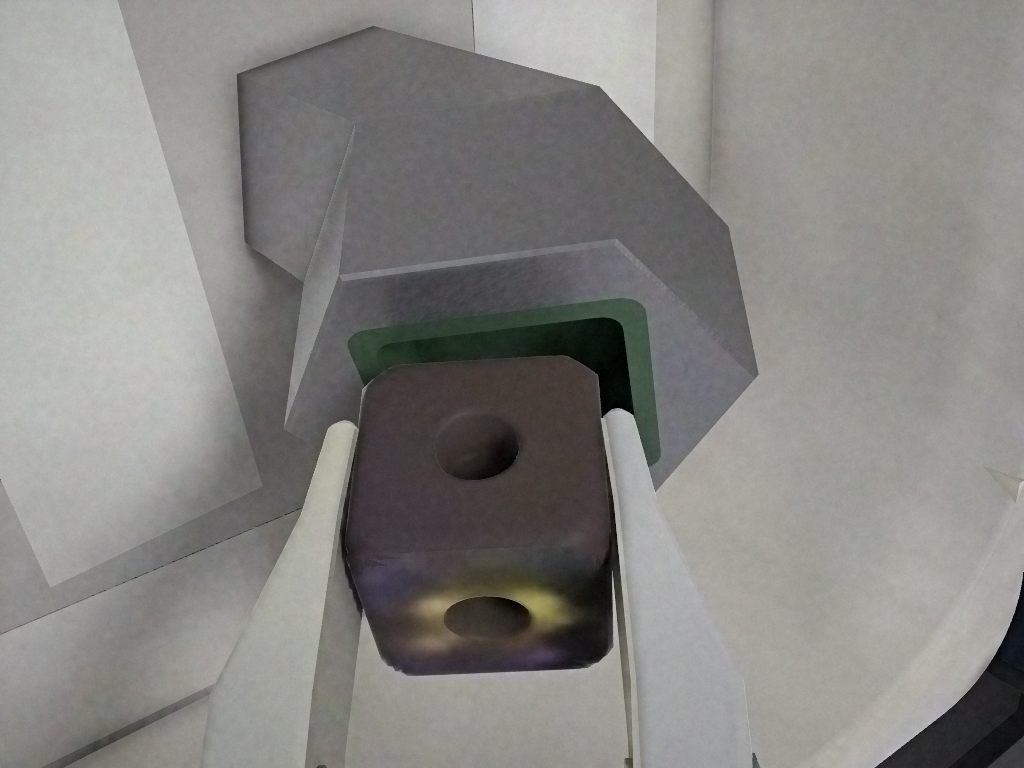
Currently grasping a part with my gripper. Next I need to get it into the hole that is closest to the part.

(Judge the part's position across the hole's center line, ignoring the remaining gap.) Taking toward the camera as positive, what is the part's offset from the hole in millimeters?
3.3 mm
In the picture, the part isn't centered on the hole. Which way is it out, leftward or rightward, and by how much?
Leftward, 4.2 mm
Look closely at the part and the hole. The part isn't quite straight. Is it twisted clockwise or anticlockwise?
clockwise
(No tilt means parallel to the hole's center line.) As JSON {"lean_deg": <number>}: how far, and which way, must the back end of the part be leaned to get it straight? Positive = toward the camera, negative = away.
{"lean_deg": -3.9}
